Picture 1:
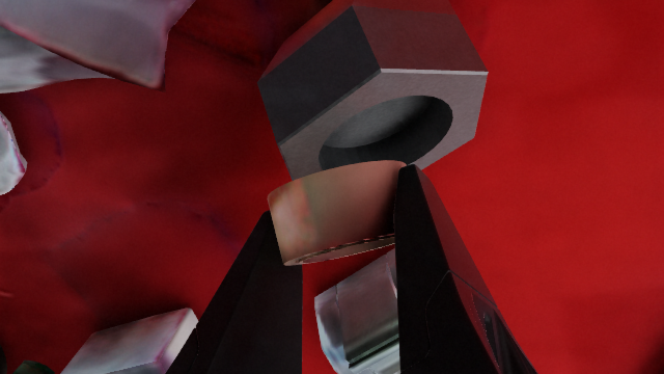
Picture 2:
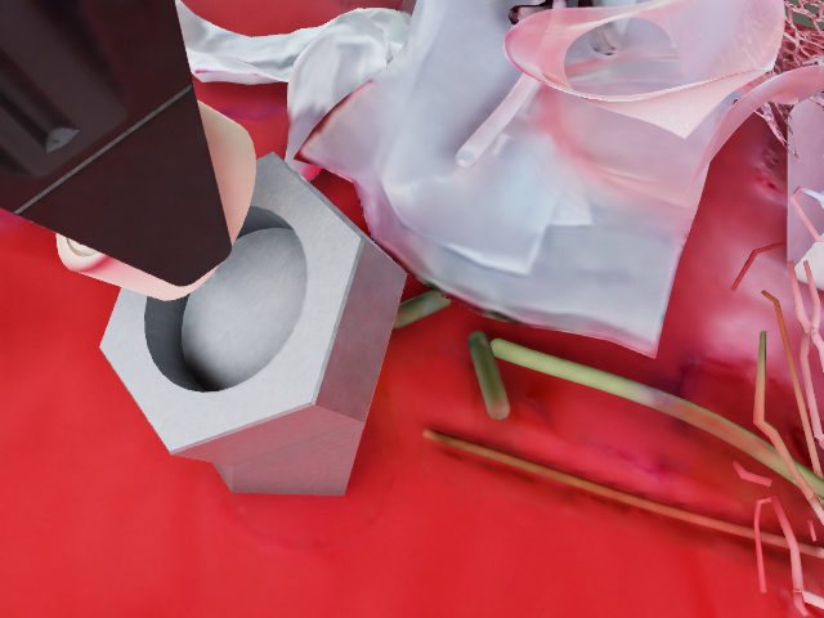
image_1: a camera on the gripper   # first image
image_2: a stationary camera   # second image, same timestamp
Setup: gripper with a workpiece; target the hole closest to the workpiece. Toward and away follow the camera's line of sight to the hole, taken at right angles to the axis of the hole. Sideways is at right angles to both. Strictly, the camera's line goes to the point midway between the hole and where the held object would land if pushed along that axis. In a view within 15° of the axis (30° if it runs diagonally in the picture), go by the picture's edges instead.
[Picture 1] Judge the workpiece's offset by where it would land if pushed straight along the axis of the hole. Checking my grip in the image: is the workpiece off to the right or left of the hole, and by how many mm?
Left, 16 mm

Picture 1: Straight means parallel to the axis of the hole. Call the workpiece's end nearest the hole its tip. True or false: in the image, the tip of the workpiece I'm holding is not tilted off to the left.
True

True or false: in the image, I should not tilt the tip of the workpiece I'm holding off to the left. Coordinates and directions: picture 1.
False

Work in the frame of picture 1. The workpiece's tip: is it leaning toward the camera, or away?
toward

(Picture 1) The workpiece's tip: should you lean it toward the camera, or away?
away
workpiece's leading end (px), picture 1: (336, 181)
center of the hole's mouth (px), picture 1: (386, 141)
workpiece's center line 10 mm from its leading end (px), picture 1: (346, 218)
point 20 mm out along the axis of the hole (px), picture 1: (414, 207)
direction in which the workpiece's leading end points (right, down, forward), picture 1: [-0.25, -0.94, 0.21]
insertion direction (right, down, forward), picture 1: [-0.30, -0.85, 0.44]
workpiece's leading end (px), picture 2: (195, 210)
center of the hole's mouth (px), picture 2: (222, 295)
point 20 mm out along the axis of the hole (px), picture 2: (148, 258)
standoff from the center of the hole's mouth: 7 mm
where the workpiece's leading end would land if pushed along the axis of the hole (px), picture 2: (216, 223)
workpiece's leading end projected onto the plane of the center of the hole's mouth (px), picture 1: (328, 159)
